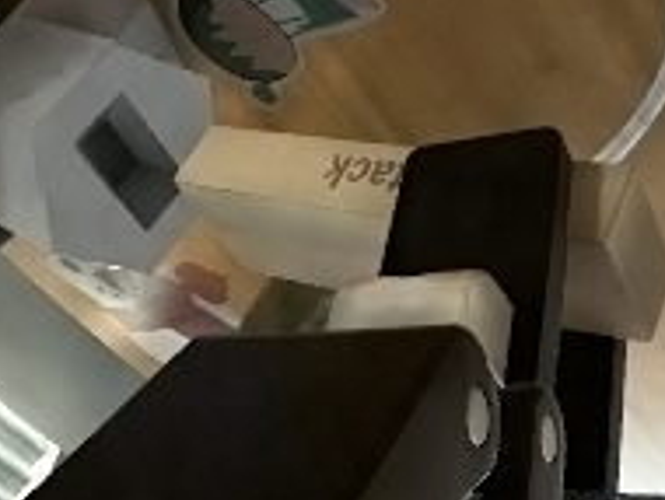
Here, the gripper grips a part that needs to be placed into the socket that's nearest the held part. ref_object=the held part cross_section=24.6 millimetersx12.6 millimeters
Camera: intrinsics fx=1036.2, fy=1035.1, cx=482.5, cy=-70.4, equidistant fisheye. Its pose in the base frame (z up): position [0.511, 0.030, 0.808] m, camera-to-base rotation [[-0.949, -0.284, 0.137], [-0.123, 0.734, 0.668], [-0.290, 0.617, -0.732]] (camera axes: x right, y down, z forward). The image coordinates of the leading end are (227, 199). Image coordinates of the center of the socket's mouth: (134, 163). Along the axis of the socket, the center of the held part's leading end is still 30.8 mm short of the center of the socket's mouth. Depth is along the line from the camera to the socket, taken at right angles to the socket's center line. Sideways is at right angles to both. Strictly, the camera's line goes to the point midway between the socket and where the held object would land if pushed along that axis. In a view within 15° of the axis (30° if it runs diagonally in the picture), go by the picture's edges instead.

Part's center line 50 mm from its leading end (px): (479, 238)
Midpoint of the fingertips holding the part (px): (525, 218)
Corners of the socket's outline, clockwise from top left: (122, 90), (190, 180), (146, 232), (73, 143)
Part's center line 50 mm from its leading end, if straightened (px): (460, 278)
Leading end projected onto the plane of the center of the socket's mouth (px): (126, 160)
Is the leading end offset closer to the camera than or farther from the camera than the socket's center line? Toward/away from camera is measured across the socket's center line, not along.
Closer
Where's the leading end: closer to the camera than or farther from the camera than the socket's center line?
Closer
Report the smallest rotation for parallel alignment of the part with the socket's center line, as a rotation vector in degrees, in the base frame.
[-4, 7, -1]
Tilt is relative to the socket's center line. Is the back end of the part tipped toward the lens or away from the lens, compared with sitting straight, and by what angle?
Away from the lens, 2°
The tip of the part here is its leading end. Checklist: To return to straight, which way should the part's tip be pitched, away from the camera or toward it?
The tip should be pitched 2° away from the camera.
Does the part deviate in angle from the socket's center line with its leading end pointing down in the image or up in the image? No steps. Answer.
Down
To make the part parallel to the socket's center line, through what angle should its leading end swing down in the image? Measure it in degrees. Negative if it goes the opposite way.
-7
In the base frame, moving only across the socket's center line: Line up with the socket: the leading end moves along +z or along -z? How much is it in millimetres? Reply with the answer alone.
-z, 0.8 mm
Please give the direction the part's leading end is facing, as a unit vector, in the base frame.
[0.87, 0.48, -0.11]
